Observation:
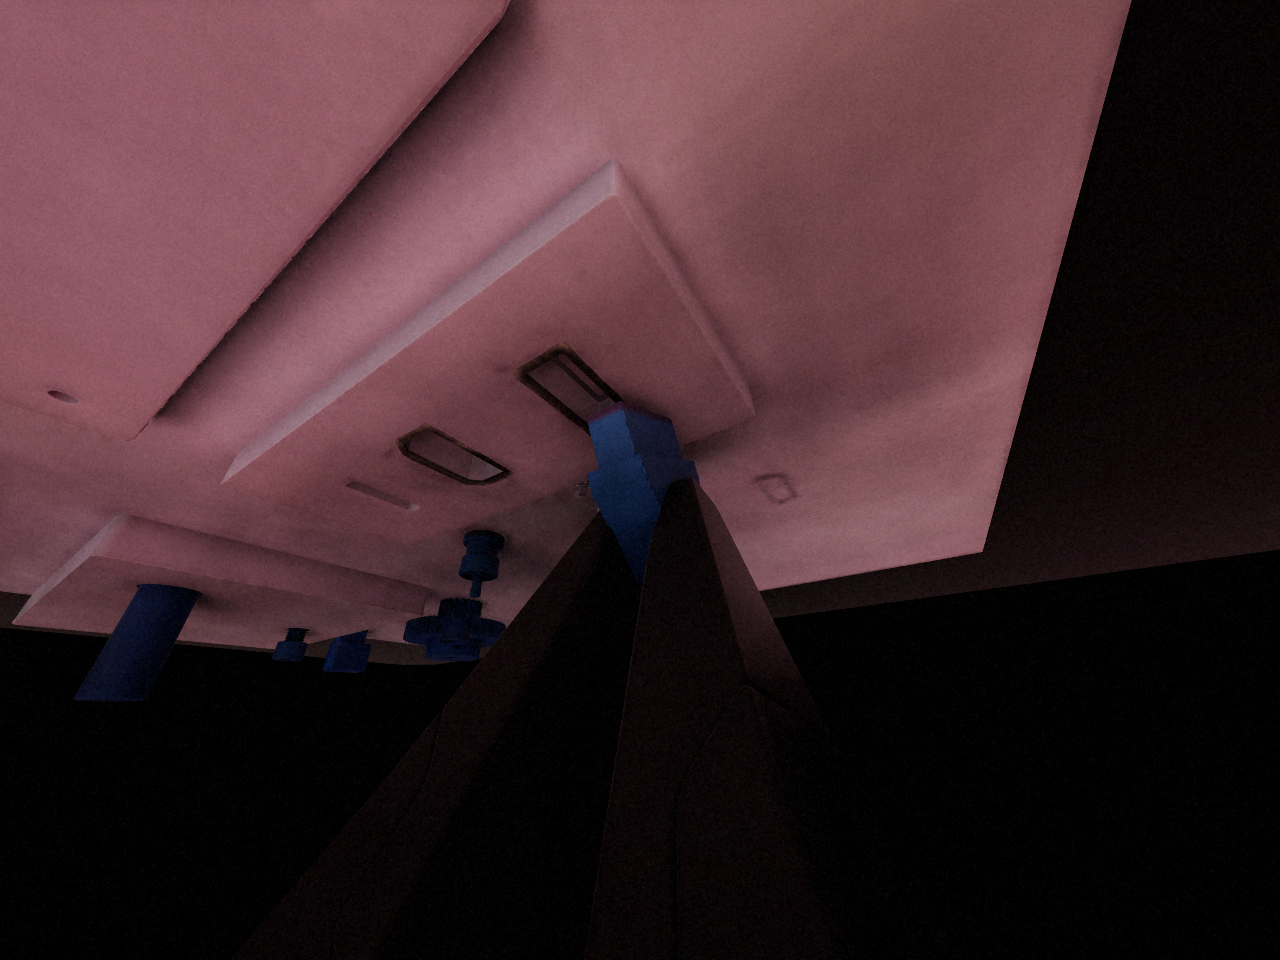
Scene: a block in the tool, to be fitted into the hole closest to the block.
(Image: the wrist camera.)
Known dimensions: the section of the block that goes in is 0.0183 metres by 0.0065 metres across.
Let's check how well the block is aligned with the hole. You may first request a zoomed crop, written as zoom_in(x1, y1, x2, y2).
zoom_in(470, 270, 790, 590)
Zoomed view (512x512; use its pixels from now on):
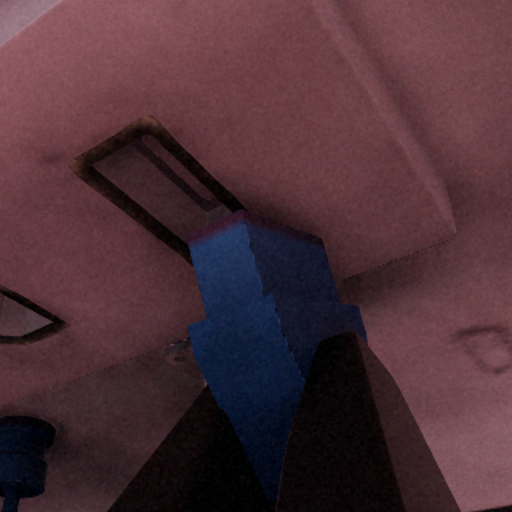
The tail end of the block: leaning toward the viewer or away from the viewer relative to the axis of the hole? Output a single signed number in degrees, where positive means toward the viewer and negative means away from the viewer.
-20
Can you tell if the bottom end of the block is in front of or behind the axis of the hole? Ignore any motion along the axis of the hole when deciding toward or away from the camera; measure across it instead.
in front
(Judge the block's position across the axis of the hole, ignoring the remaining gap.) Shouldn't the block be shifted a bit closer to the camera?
No
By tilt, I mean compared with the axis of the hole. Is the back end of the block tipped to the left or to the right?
right
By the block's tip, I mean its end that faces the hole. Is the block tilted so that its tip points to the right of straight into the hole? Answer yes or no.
no
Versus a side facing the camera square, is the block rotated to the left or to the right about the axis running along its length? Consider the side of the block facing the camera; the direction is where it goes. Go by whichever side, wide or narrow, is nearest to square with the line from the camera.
left
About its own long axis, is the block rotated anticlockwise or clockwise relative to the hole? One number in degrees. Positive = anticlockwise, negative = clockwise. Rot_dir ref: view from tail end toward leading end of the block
0
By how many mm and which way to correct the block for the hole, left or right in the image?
9 mm left
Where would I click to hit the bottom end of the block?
(260, 236)
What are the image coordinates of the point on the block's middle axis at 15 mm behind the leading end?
(297, 373)
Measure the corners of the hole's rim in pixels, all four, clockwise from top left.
(85, 167), (148, 131), (261, 238), (204, 263)
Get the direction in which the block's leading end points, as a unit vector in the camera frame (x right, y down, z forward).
[-0.26, -0.95, 0.15]
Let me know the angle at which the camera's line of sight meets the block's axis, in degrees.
73 degrees
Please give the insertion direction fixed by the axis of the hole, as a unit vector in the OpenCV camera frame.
[-0.03, -0.86, 0.51]
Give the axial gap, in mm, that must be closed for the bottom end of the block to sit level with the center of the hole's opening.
8 mm
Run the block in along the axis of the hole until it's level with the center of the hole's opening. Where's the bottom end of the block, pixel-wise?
(258, 183)
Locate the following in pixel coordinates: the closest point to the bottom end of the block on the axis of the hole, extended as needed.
(177, 258)
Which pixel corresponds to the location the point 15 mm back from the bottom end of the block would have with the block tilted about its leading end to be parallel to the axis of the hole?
(264, 361)
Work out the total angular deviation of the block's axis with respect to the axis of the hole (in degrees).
25 degrees
